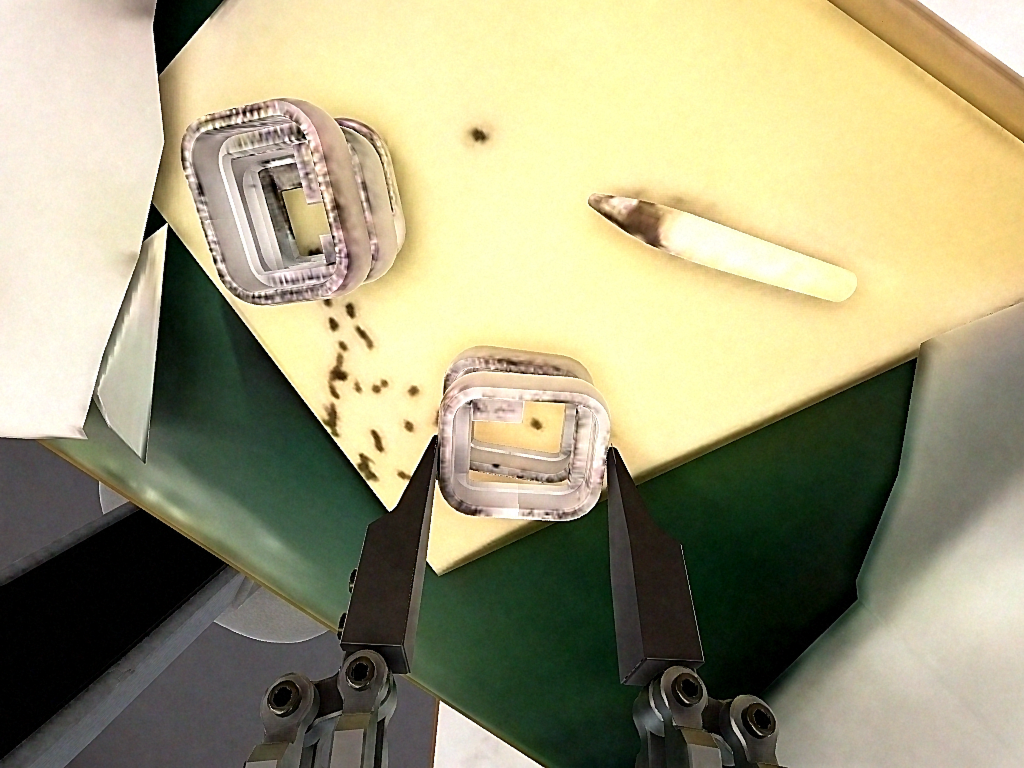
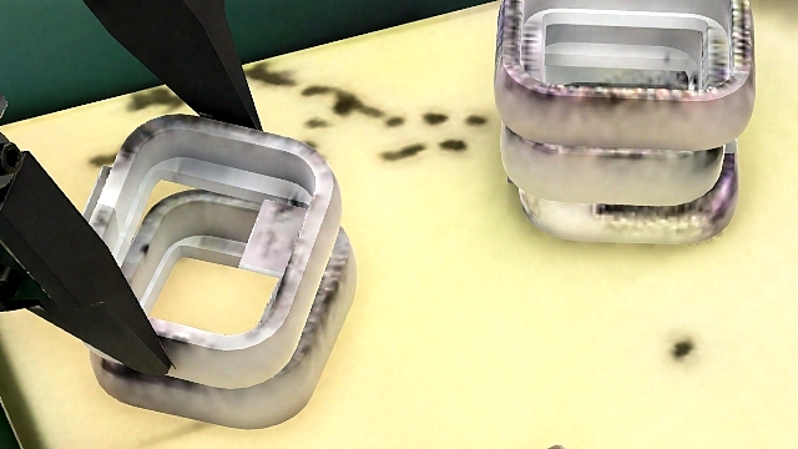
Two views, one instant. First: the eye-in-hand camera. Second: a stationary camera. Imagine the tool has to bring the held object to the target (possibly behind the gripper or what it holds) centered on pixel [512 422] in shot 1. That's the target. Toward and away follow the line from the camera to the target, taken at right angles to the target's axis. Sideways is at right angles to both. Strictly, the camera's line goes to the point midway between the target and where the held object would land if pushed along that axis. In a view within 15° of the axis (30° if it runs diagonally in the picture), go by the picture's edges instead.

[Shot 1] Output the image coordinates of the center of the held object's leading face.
[521, 440]
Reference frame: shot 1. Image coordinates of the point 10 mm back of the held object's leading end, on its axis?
[523, 454]
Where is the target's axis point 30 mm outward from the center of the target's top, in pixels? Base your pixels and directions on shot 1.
[490, 468]
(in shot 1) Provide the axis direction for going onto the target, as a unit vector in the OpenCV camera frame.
[0.20, -0.34, 0.92]
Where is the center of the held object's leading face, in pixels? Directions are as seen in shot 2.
[207, 264]
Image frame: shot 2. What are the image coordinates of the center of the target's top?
[223, 282]
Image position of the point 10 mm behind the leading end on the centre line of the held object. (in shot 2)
[203, 233]
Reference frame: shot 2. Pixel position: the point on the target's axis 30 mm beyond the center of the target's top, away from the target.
[216, 162]
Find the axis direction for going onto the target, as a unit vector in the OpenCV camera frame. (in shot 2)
[0.00, 0.73, 0.69]
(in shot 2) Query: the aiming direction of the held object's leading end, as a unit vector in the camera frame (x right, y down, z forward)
[0.01, 0.56, 0.83]
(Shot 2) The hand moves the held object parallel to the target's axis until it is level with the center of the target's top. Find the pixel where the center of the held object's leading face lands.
[209, 298]
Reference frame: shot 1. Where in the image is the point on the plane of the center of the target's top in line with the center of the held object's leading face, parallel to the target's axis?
[526, 428]
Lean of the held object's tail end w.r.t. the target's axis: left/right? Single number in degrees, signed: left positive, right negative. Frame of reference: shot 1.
-11.0
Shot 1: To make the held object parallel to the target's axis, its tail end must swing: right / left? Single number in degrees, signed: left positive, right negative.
+11.0
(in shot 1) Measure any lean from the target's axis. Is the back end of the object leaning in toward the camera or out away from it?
toward
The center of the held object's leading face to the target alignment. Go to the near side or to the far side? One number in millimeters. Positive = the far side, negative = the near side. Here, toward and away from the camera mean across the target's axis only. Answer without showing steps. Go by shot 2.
+4.0
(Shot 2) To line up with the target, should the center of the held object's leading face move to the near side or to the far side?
Far side
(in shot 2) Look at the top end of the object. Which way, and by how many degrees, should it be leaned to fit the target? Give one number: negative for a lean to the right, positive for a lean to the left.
-1.7°
